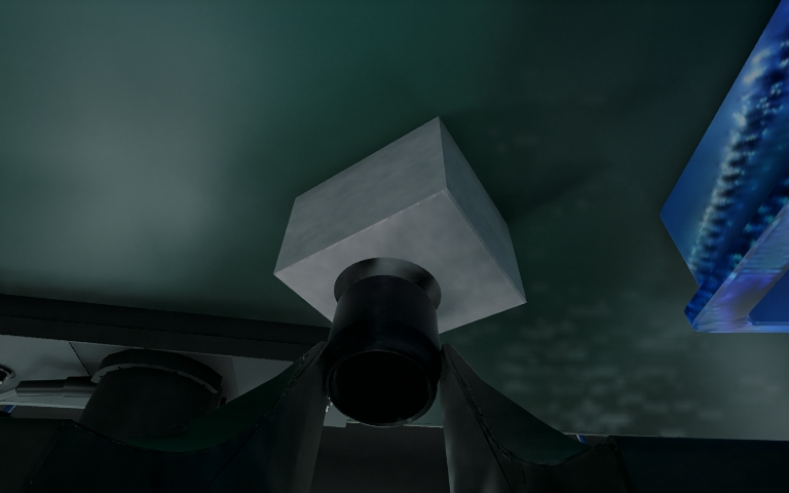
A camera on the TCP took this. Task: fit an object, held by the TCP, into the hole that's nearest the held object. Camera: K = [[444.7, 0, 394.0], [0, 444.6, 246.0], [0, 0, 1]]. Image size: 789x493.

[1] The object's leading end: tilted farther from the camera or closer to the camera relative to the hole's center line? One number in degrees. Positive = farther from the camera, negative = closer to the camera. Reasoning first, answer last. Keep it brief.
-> If it were straight, the object would be seen about 53° from end-on
It's seen about 37° from end-on
Its rear end leans 53 - 37 = 16° closer to the camera, so its leading end points farther from the camera
=> +16
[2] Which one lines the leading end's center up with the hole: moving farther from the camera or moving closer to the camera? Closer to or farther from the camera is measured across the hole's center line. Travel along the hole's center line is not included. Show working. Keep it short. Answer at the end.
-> Leading end at [386, 317], hole at [387, 295]
Gap along the axis ≈ 5.4 mm
Pushed straight in, it lands at [386, 305]
Its miss has a component of 9.9 px farther from the camera
Scale that way ≈ 1.71 px/mm
Offset = 9.9 / 1.71 = 5.8 mm
=> closer
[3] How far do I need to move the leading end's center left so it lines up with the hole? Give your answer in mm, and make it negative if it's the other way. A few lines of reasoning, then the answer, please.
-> Leading end at [386, 317], hole at [387, 295]
Gap along the axis ≈ 5.4 mm
Pushed straight in, it lands at [386, 305]
Its miss has a component of 0.4 px left
Scale that way ≈ 2.67 px/mm
Offset = 0.4 / 2.67 = 0.1 mm
=> -0.1
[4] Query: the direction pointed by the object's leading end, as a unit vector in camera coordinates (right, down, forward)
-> [0.02, -0.47, 0.88]
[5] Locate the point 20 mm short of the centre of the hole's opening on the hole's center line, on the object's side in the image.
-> [385, 341]
